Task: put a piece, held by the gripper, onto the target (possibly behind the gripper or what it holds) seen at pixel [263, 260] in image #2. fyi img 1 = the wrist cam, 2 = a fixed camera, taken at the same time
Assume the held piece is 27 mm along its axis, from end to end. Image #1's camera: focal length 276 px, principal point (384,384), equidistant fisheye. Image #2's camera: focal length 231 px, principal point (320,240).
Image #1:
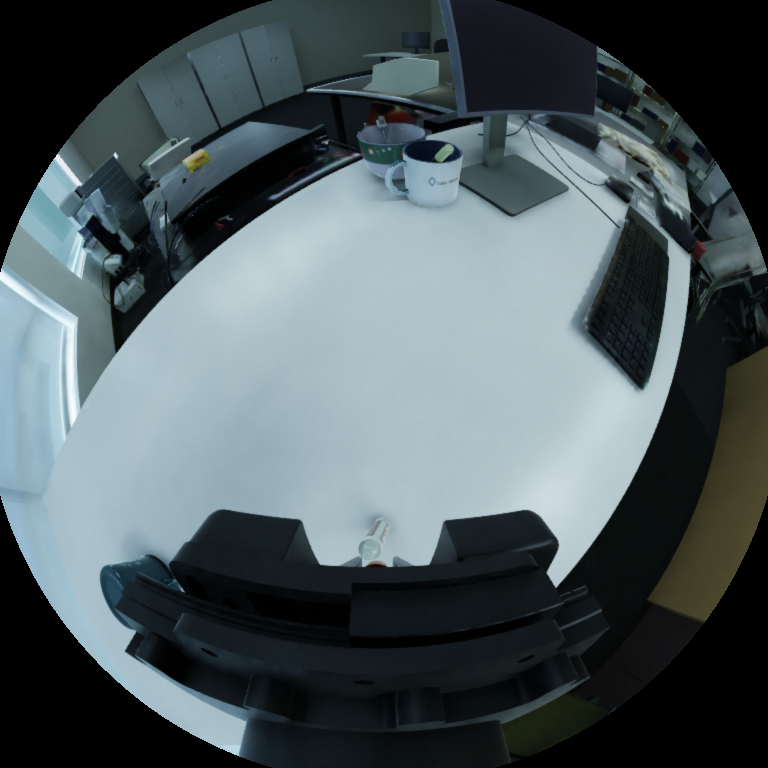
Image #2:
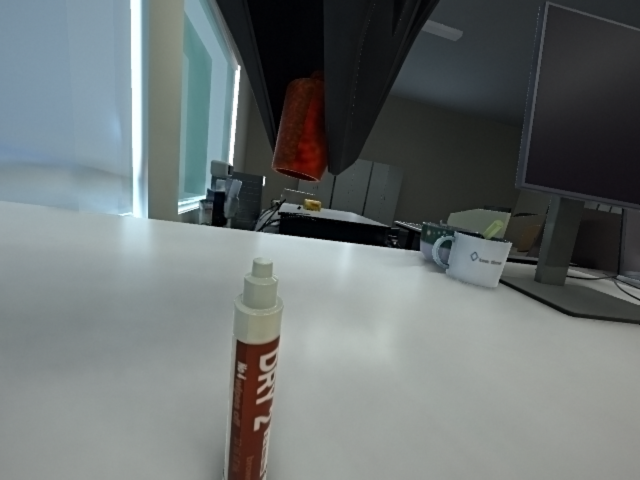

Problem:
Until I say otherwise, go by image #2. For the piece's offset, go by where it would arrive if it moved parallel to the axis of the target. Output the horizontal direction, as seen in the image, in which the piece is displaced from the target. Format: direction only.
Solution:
right
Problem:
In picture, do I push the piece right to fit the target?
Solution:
No
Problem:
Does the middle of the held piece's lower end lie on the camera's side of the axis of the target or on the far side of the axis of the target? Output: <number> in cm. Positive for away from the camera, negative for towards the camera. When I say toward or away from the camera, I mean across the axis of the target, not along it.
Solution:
-0.7
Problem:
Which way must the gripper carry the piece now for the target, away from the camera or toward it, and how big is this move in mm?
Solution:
Away from the camera, 7 mm.
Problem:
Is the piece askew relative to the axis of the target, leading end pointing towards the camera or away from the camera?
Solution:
towards
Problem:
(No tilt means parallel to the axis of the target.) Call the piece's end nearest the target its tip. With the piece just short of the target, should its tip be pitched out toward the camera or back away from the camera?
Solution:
Back away from the camera
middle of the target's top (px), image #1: (366,555)
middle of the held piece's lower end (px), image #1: (377,571)
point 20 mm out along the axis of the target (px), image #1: (362,565)
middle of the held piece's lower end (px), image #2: (296,175)
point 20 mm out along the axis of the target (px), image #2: (269,201)
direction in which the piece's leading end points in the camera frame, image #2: [-0.25, 0.96, 0.11]
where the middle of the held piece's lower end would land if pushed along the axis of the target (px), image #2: (283,270)
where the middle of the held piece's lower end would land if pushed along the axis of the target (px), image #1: (381,557)
